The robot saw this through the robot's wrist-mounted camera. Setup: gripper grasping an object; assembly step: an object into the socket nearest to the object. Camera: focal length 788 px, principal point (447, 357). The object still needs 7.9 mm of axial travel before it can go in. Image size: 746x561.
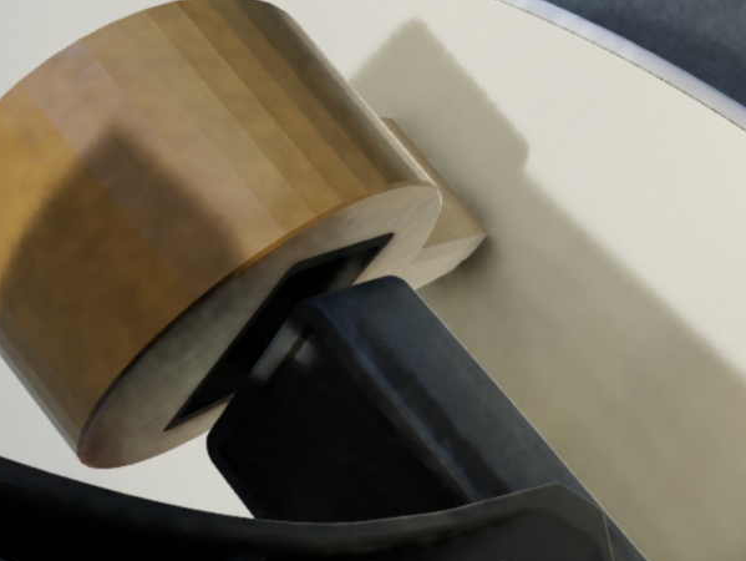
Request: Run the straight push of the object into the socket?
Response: Not yet. Tilt the object's back end 6° away from the camera, pivoting on its leading end. Move the object 8.3 mm away from the camera. Then guide it straight in.
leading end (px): (294, 354)
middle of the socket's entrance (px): (278, 333)
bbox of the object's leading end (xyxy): [199, 268, 391, 440]
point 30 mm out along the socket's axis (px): (362, 437)
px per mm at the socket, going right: 4.5
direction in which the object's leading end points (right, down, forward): [-0.65, -0.74, 0.19]
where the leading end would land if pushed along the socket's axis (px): (271, 325)
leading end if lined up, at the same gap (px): (300, 360)
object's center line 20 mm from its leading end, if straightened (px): (353, 427)
